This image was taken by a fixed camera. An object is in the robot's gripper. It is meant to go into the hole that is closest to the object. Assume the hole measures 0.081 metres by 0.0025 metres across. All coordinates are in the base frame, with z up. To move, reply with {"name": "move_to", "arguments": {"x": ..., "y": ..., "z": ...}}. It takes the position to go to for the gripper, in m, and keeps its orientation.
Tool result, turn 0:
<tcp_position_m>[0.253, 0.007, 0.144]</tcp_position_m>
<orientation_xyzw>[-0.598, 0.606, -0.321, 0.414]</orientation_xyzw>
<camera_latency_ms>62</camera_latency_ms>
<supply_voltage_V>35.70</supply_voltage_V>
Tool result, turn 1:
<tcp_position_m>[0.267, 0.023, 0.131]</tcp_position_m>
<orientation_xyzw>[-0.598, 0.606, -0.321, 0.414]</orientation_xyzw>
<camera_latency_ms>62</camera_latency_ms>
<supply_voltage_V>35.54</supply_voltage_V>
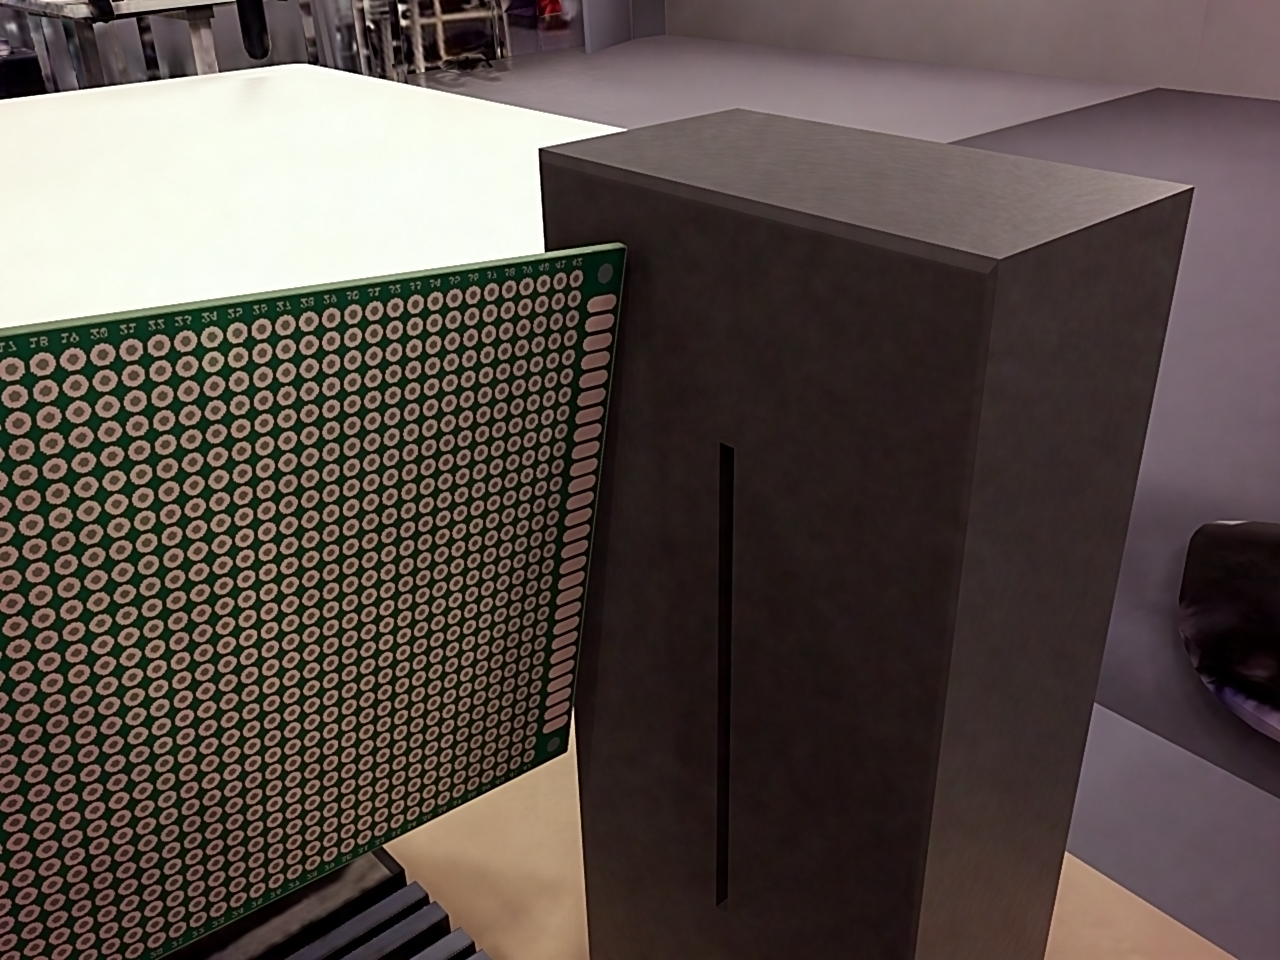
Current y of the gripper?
0.023 m
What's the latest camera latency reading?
62 ms
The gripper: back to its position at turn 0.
{"name": "move_to", "arguments": {"x": 0.253, "y": 0.007, "z": 0.144}}
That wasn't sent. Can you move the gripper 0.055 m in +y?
{"name": "move_to", "arguments": {"x": 0.267, "y": 0.078, "z": 0.131}}
